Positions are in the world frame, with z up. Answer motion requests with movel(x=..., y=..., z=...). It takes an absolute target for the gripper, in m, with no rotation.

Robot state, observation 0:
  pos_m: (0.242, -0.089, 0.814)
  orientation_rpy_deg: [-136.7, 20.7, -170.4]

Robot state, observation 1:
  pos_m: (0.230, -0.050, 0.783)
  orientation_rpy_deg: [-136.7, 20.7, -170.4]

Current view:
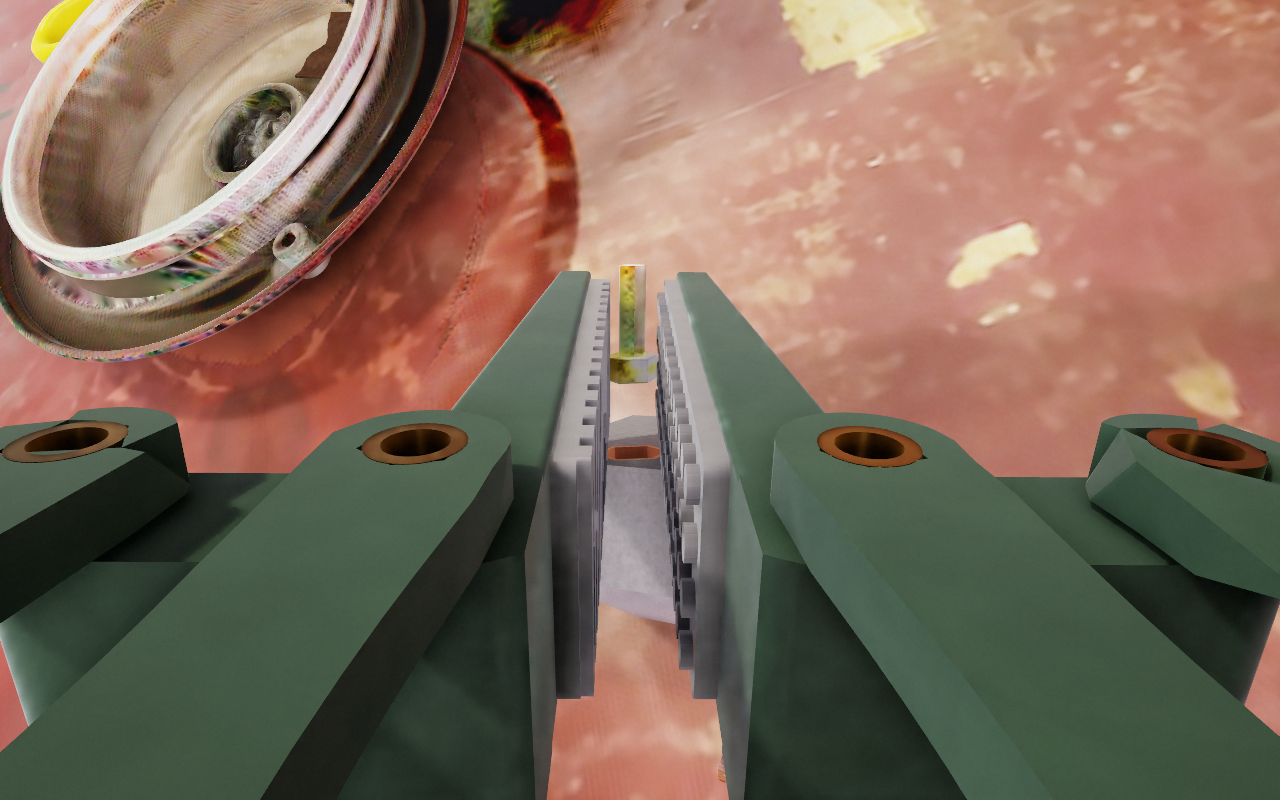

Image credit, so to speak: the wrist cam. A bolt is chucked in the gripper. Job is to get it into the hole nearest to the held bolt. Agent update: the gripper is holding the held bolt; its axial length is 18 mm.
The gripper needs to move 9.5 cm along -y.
movel(x=0.230, y=-0.145, z=0.783)
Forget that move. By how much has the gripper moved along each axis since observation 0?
(-0.012, 0.039, -0.031)
